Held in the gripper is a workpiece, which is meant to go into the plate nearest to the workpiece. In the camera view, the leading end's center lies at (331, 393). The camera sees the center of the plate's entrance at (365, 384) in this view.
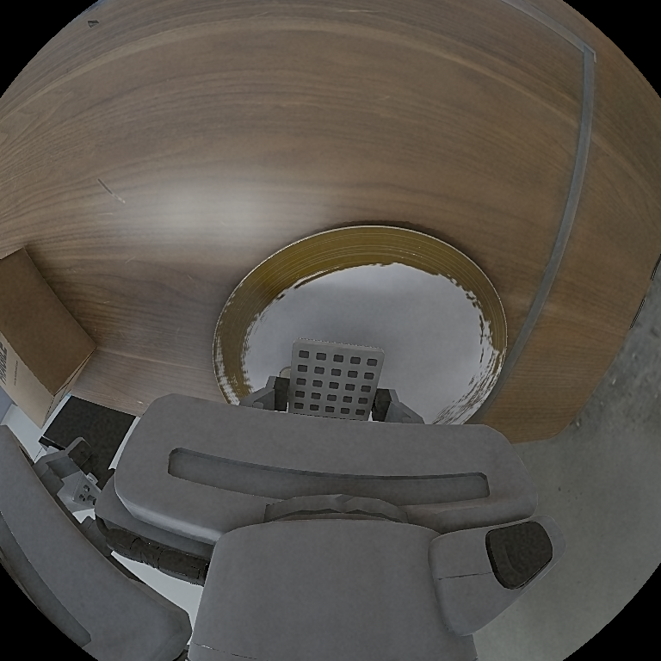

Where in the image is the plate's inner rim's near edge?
(357, 229)
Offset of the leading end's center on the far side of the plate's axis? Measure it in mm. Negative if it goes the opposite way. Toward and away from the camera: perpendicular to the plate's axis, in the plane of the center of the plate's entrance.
-25
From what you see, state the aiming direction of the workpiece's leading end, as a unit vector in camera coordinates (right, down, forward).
[0.00, -0.38, 0.92]
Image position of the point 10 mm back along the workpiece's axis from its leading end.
(331, 401)
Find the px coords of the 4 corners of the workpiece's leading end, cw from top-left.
(295, 336), (382, 347), (360, 437), (287, 429)
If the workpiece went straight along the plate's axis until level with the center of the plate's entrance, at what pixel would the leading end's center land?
(330, 364)
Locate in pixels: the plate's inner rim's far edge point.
(367, 462)
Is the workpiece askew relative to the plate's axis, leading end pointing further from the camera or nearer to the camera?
Further
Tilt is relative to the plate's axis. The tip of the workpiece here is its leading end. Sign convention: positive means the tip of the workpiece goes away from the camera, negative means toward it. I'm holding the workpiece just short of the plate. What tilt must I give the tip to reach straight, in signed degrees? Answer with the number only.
-10
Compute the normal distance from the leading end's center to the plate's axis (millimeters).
37
